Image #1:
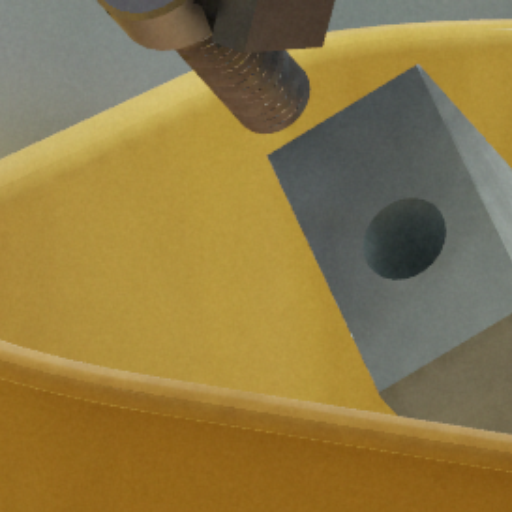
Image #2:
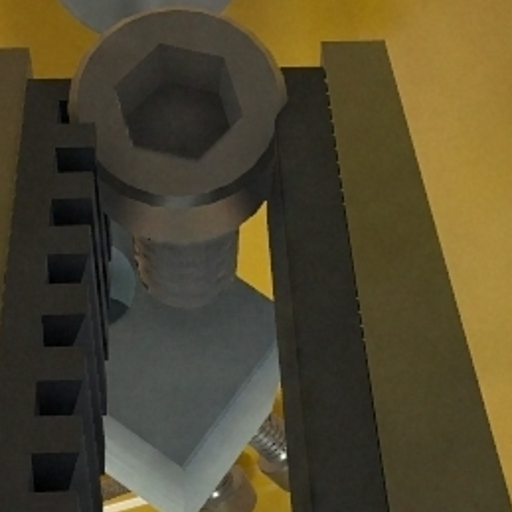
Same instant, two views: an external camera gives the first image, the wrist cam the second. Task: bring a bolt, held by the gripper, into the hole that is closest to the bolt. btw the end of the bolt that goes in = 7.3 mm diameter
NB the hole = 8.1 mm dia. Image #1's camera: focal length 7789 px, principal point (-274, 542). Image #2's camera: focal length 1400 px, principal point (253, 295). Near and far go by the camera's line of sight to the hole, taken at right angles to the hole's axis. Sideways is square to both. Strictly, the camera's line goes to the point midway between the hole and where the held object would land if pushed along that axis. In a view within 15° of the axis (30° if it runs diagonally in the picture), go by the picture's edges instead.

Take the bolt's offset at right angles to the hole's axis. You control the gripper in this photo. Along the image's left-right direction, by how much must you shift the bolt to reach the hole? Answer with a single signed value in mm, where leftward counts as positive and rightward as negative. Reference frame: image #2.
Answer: +8.0 mm

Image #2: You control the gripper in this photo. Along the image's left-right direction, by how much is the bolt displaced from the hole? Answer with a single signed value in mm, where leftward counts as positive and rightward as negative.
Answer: -8.0 mm

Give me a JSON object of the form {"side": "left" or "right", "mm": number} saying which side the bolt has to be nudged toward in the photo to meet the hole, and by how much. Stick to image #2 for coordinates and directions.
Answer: {"side": "left", "mm": 8.0}

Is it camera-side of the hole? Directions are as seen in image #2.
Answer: Yes.
